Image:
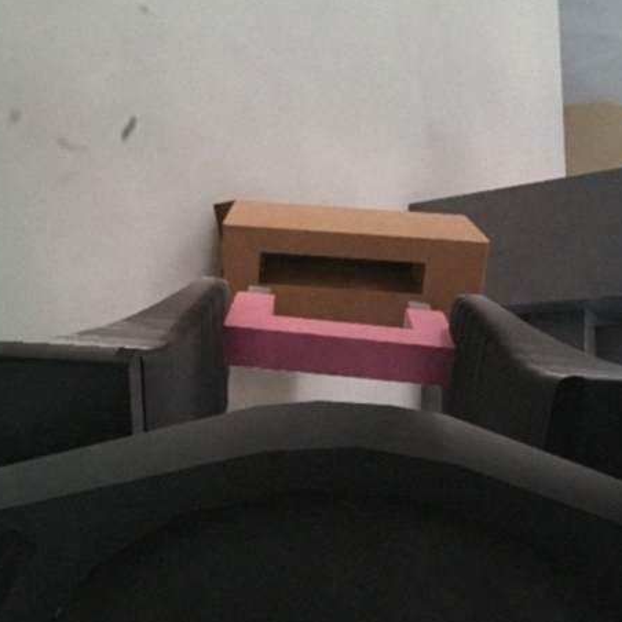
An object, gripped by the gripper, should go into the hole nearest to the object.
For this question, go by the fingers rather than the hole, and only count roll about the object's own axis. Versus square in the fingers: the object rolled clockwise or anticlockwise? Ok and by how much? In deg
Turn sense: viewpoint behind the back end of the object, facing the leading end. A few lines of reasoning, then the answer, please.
Across its leading end, its midline runs from [254, 290] to [420, 307]
Square in the fingers, that would run from [254, 294] to [420, 303]
So it's rolled about 3° clockwise
Answer: 3° clockwise
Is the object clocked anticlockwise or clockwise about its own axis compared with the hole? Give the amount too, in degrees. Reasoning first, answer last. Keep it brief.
Across its leading end, its midline runs from [254, 290] to [420, 307]
Matched to the hole, that would run from [254, 293] to [420, 305]
So it's rolled about 2° clockwise
Answer: 2° clockwise
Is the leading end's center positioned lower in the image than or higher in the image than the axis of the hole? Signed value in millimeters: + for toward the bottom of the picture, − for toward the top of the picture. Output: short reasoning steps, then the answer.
Leading end at [337, 299], hole at [341, 273]
Gap along the axis ≈ 29.0 mm
Pushed straight in, it lands at [334, 267]
Its miss has a component of 5.7 px toward the top of the picture
Scale that way ≈ 3.59 px/mm
Offset = 5.7 / 3.59 = 1.6 mm
Answer: -1.6
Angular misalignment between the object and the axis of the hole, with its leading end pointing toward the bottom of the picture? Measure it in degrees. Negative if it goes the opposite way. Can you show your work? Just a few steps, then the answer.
Leading end at [337, 299]
30 mm back along its center line: [339, 339]
If it were straight, that would be at [342, 343]
The difference has a component of 3.6 px toward the top of the picture
At about 4.76 px/mm, that's 3.6 / 4.76 = 0.8 mm
Its back end leans asin(0.8 / 30) = 2° that way, so its leading end points toward the bottom of the picture
Answer: 2
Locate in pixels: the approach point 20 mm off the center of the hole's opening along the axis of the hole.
[344, 294]
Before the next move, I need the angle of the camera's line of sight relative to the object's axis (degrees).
16
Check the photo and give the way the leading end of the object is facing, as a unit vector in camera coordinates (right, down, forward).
[0.02, -0.30, 0.95]
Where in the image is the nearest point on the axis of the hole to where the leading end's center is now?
[345, 305]
